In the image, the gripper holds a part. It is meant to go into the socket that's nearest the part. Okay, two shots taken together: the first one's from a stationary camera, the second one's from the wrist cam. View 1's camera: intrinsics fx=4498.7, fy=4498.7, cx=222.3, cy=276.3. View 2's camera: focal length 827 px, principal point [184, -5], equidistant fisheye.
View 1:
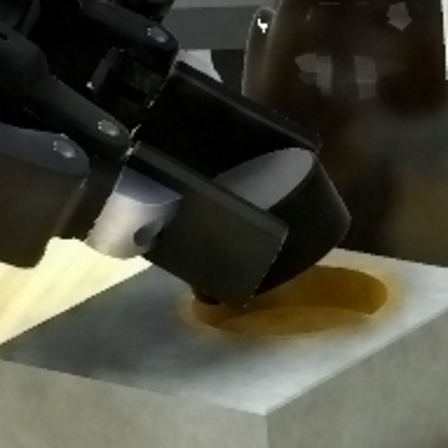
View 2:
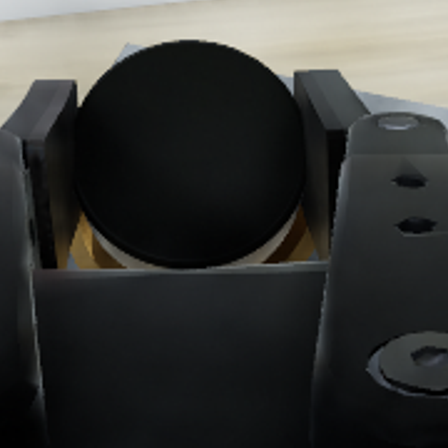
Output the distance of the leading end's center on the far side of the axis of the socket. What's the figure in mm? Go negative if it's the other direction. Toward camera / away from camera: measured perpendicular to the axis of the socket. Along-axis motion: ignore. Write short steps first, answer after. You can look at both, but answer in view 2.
View 2: leading end at [190, 176], socket at [194, 198]
View 1: leading end at [272, 256], socket at [289, 299]
Let g be the gap along the axis, d the offset away from view 2's camera, and s the offset to the right in view 2
s ≈ 0.2 mm
In view 2 it looks 3.8 mm out along the axis: 0.6 g + 0.8 d = 3.8
In view 1 it looks 9.8 mm out along the axis: 0.94 g - 0.02 d - 0.35 s = 9.8
Solving: g = 10.4 mm, d = -3.1 mm
Answer: -3.1
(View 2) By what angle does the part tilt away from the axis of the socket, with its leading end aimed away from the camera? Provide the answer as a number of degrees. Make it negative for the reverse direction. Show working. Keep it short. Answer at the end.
Leading end at [190, 176]
10 mm back along its center line: [189, 160]
If it were straight, that would be at [181, 140]
The difference has a component of 17.8 px nearer to the camera
At about 4.64 px/mm, that's 17.8 / 4.64 = 3.8 mm
Its upper end leans asin(3.8 / 10) = 22° that way, so its leading end points further from the camera
Answer: 22
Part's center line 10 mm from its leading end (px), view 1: [252, 218]
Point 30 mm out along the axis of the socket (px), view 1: [280, 172]
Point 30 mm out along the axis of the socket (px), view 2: [168, 89]
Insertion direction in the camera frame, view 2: [0.15, 0.76, 0.63]
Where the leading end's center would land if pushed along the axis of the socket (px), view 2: [198, 211]
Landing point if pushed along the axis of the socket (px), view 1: [275, 300]
